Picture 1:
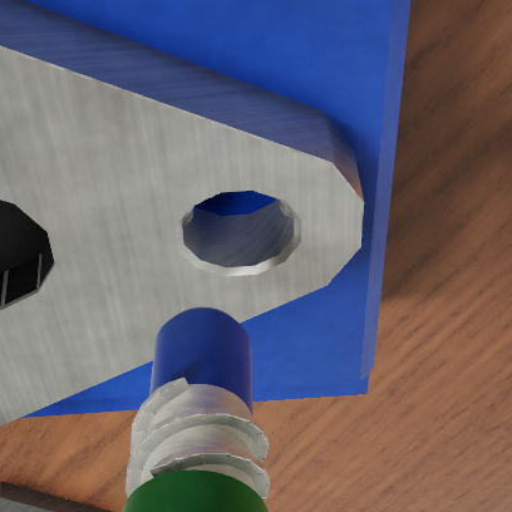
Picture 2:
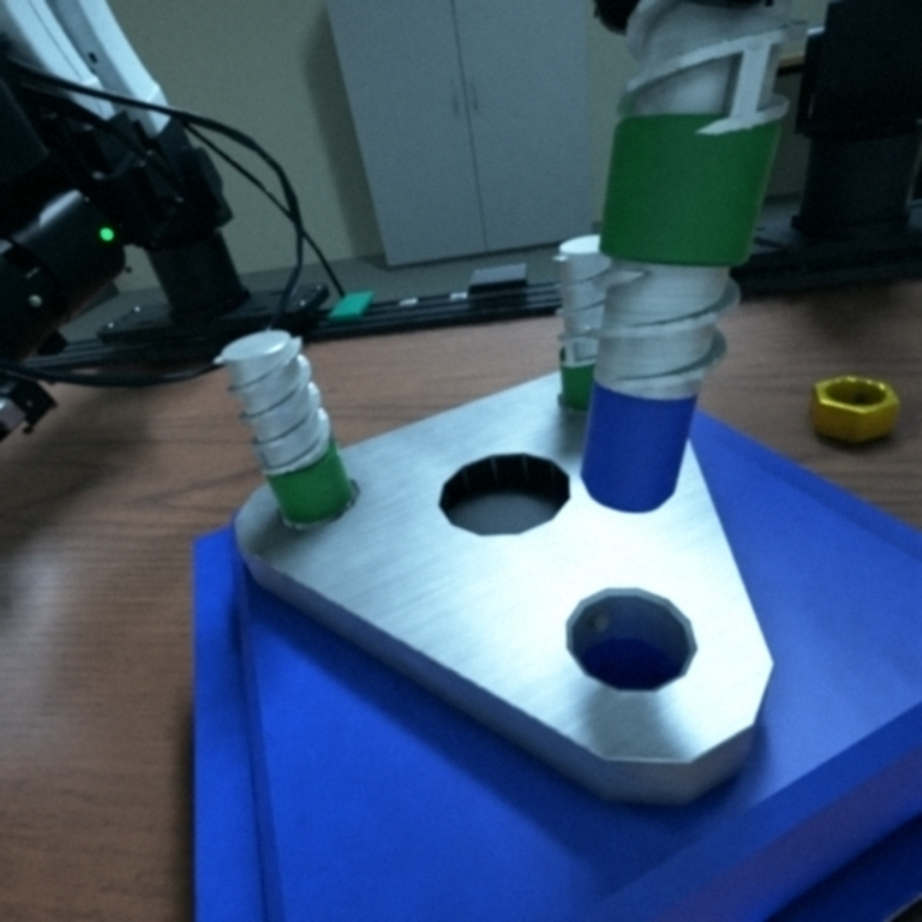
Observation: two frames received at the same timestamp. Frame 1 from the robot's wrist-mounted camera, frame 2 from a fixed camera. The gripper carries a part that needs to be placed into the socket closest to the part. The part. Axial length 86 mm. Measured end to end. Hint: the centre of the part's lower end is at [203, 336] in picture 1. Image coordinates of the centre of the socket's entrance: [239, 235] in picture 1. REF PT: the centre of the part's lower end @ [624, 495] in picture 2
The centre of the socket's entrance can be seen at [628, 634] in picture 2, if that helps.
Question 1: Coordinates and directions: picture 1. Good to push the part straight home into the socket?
Not yet. Swing the part's tail end 3° to the right and 14° further from the camera, pivoting on its leading end. Move the part 7.5 mm to the right and 4.5 mm further from the camera. Then guide it straight in.
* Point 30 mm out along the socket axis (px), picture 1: [251, 368]
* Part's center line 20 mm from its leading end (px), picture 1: [199, 421]
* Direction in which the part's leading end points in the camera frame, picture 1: [0.02, -0.54, 0.84]
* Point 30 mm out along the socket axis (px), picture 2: [629, 512]
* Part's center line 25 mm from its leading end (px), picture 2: [651, 352]
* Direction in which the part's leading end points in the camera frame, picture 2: [-0.04, 0.89, 0.45]
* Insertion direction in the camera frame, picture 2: [0.17, 0.81, 0.56]
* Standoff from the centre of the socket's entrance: 26.2 mm
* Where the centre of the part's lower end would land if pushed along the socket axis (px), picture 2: [624, 597]
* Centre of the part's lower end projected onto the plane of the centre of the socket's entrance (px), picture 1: [197, 221]

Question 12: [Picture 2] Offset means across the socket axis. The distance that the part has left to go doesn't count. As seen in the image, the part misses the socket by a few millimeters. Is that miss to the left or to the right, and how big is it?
To the left, 0.8 mm

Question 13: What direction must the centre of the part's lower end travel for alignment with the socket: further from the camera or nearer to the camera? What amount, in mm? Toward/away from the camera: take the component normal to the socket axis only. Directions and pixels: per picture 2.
8.7 mm nearer

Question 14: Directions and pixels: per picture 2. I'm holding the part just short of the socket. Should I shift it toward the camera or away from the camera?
I should shift it toward the camera.
